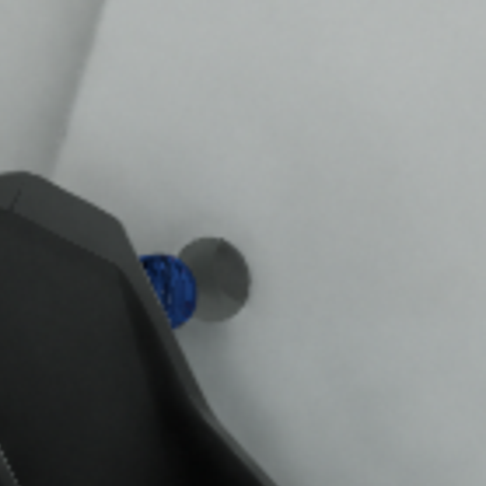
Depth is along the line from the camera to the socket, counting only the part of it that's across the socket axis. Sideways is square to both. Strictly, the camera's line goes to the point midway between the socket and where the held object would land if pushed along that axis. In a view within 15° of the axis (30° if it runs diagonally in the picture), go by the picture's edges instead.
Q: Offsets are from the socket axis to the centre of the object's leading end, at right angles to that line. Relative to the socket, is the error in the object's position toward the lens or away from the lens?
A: Away from the lens

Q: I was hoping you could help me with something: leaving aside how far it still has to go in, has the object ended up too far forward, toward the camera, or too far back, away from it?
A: back

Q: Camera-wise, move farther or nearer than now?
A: Nearer
